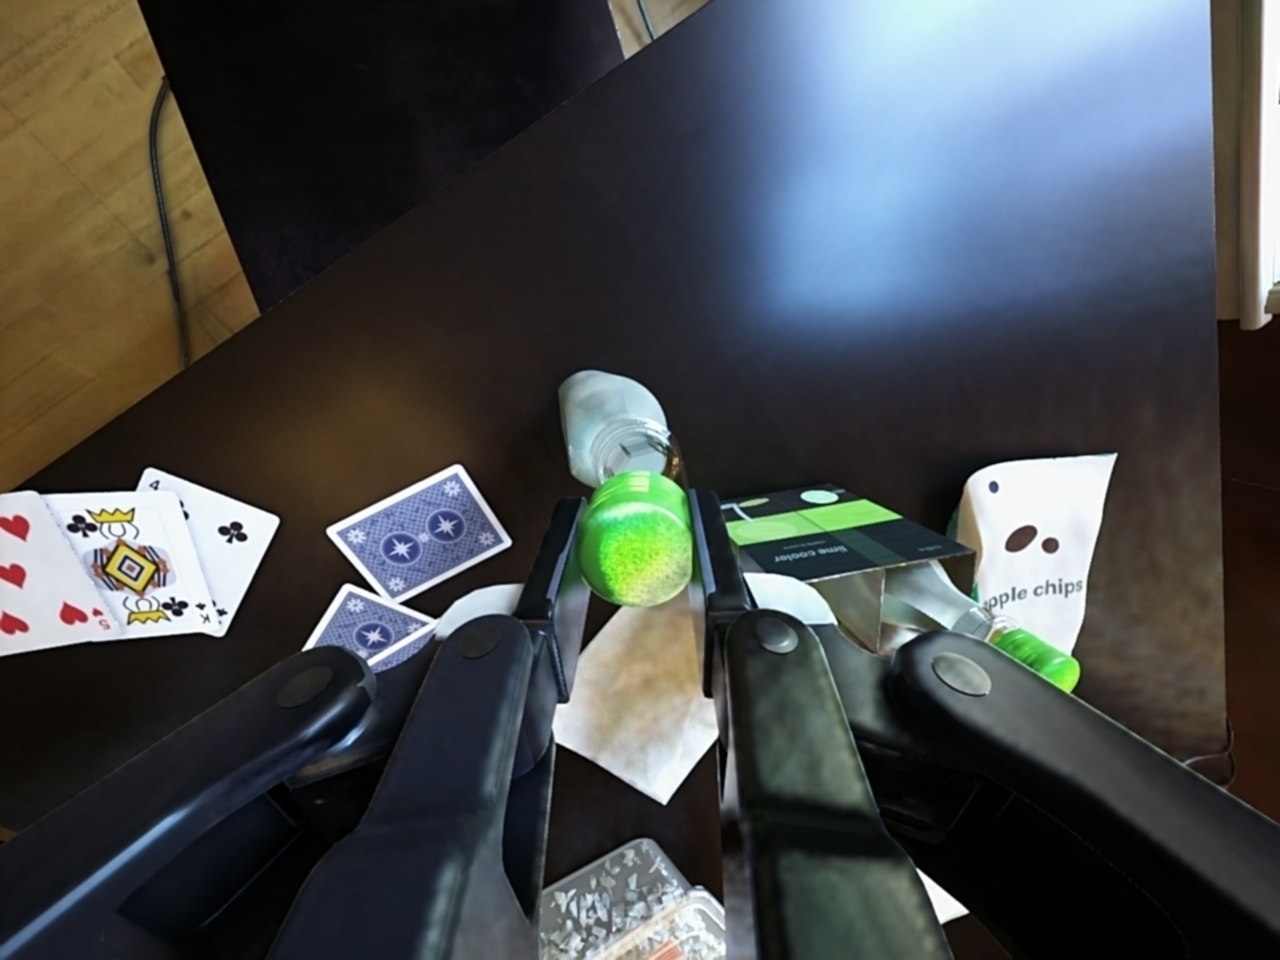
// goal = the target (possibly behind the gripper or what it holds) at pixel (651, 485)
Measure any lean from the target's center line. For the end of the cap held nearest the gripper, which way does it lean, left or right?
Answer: left
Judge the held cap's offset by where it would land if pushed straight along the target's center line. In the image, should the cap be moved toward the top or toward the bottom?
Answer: Top
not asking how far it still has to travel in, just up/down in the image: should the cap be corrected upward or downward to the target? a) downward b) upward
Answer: b
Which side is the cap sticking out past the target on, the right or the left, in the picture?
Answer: left
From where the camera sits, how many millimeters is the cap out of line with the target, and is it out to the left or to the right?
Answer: 4.4 mm, to the left
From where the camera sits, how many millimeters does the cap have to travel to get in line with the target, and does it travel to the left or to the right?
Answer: 4.4 mm, to the right
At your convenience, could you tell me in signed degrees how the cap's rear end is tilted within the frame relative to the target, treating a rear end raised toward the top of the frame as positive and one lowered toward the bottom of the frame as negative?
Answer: -3.9°
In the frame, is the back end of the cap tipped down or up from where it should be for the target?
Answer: down
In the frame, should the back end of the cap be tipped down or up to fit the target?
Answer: up
